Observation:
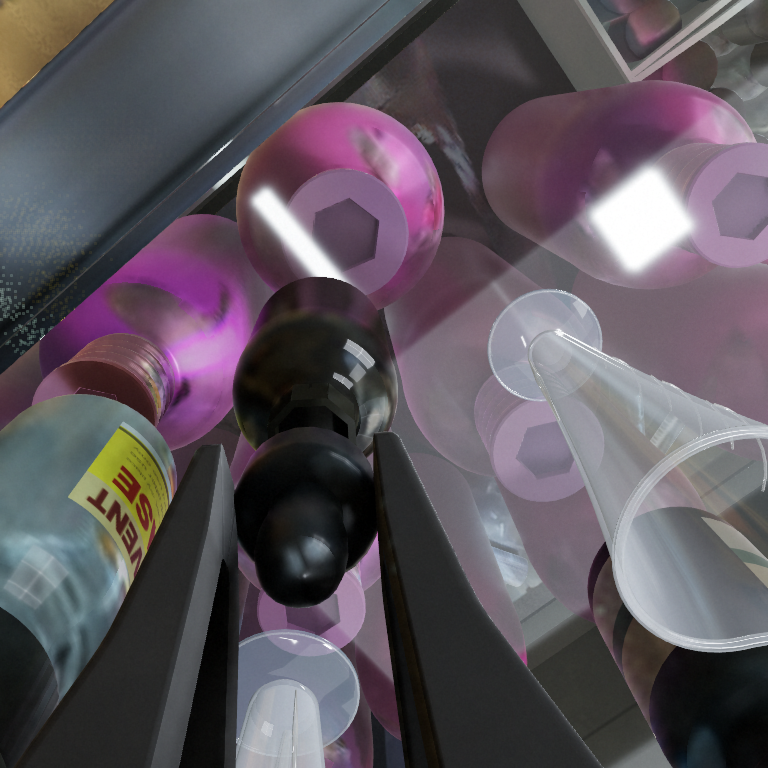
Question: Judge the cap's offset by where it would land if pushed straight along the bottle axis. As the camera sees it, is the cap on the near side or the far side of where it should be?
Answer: the far side
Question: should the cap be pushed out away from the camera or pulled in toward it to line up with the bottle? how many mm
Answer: pulled in toward the camera, 2 mm
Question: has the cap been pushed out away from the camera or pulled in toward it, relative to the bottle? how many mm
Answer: pushed out away from the camera, 2 mm
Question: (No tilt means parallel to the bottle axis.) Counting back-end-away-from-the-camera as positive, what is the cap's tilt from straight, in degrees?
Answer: -9 degrees
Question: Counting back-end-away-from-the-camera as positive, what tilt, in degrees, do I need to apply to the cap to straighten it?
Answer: 9 degrees
